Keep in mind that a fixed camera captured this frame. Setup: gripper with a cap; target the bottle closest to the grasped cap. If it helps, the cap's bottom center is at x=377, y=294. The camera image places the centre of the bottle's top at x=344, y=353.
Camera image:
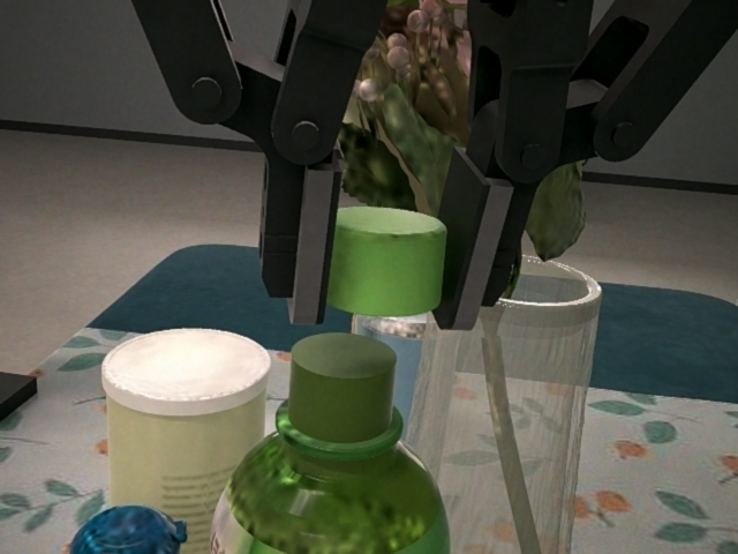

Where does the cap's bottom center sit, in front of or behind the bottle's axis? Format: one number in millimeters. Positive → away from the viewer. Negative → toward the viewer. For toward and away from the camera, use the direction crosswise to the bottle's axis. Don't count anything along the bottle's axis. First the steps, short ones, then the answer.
Bottom at x=377, y=294, bottle at x=344, y=353
Gap along the axis ≈ 17.4 mm
Pushed straight on, it lands at x=371, y=362
Its miss has a component of 6.7 px toward the viewer
Scale that way ≈ 1.76 px/mm
Offset = 6.7 / 1.76 = 3.8 mm
Answer: -3.8
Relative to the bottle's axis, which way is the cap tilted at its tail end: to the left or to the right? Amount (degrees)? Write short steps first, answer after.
Bottom at x=377, y=294
10 mm back along its center line: x=381, y=253
If it were straight, that would be at x=381, y=253
The difference has a component of 0.1 px to the left
At about 4.38 px/mm, that's 0.1 / 4.38 = 0.0 mm
Its tail end leans asin(0.0 / 10) = 0° that way
Answer: 0 degrees
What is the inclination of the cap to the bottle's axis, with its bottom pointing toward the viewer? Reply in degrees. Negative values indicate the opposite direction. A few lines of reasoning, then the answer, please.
Bottom at x=377, y=294
10 mm back along its center line: x=381, y=253
If it were straight, that would be at x=381, y=253
The difference has a component of 0.3 px away from the viewer
At about 1.27 px/mm, that's 0.3 / 1.27 = 0.2 mm
Its tail end leans asin(0.2 / 10) = 1° that way, so its bottom points toward the viewer
Answer: +1
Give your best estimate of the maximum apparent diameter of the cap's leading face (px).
126
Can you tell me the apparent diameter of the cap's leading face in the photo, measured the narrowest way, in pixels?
41
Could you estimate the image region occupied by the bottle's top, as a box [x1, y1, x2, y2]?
[291, 332, 397, 378]
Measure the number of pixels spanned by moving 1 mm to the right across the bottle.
4.1
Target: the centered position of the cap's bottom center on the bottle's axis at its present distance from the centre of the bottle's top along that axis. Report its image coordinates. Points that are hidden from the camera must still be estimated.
x=349, y=287
